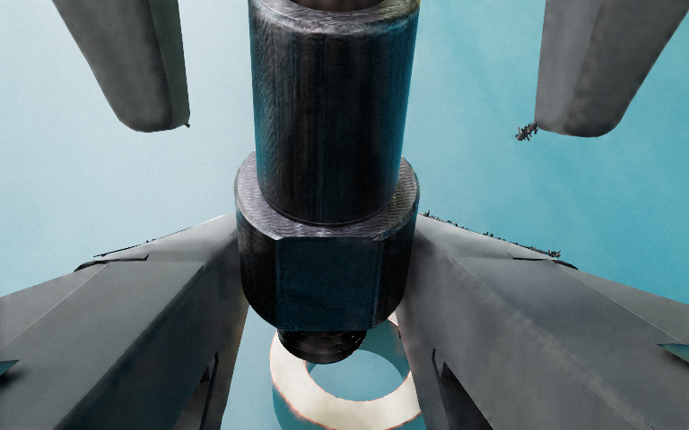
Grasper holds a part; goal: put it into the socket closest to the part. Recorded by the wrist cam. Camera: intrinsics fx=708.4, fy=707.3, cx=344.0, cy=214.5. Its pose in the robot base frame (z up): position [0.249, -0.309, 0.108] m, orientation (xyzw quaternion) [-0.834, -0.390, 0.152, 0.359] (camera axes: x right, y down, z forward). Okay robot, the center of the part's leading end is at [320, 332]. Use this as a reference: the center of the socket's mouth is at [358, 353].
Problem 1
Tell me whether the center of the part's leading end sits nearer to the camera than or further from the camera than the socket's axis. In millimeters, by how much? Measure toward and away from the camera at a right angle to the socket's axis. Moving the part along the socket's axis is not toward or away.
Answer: 1.7 mm nearer
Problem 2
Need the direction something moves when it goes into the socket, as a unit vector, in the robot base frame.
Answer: [0.00, 0.00, -1.00]
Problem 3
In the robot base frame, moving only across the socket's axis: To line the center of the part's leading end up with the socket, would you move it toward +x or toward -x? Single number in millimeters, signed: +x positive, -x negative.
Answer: 2.3
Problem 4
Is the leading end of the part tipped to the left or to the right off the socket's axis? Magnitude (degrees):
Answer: 1° left
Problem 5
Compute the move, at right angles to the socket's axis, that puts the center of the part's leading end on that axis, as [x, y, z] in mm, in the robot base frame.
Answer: [2.3, 5.1, 0.0]
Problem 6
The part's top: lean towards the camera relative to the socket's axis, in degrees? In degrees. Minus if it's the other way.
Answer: -1
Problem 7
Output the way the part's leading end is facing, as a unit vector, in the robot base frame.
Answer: [0.00, -0.03, -1.00]
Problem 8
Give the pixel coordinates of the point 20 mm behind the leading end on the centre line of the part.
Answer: [324, 224]
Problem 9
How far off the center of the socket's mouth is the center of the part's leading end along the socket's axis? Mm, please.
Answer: 6.9 mm
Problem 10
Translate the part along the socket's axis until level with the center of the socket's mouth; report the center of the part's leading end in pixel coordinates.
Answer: [320, 362]
